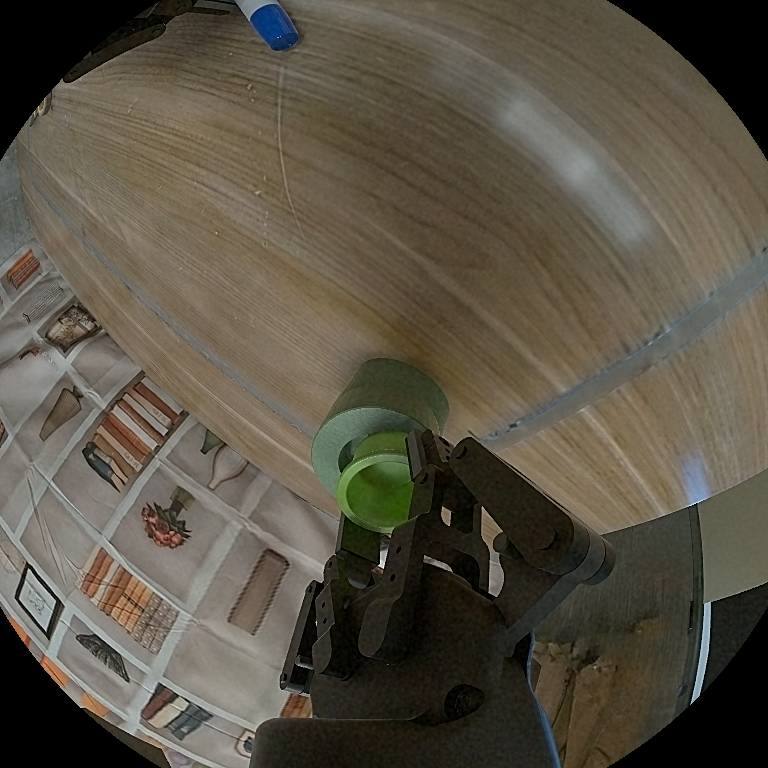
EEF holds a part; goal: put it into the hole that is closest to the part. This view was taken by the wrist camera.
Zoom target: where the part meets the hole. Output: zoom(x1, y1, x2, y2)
zoom(310, 360, 500, 550)
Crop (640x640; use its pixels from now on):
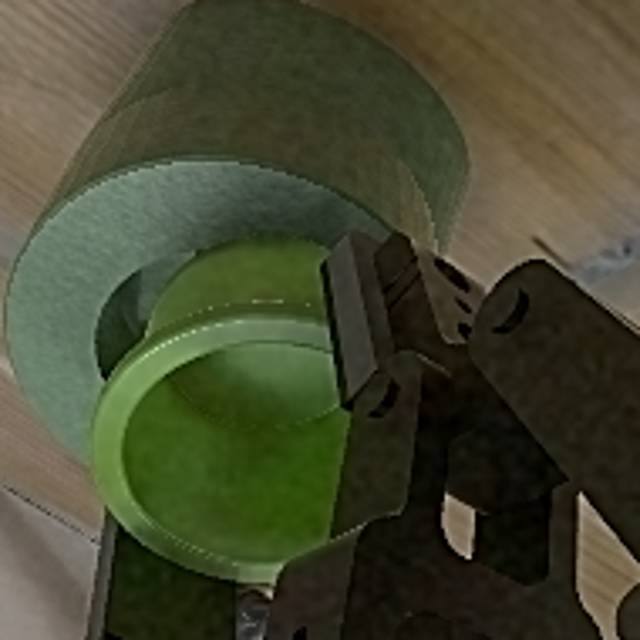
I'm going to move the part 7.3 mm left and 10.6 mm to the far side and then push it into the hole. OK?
Not yet. Tilt the part's tail end 4° left and 4° to the far side, pivoting on its leading end. Then make that move, and guide it straight in.
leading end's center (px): [266, 335]
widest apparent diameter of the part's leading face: 232 px
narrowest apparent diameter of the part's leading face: 193 px
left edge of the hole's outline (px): [94, 337]
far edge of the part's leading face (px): [250, 426]
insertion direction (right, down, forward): [0.09, -0.37, 0.92]
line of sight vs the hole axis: 38°
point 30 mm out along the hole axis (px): [199, 471]
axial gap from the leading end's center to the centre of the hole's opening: 4.8 mm
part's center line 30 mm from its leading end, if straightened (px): [250, 452]
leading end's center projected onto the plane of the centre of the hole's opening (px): [268, 319]
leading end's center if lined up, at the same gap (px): [217, 375]
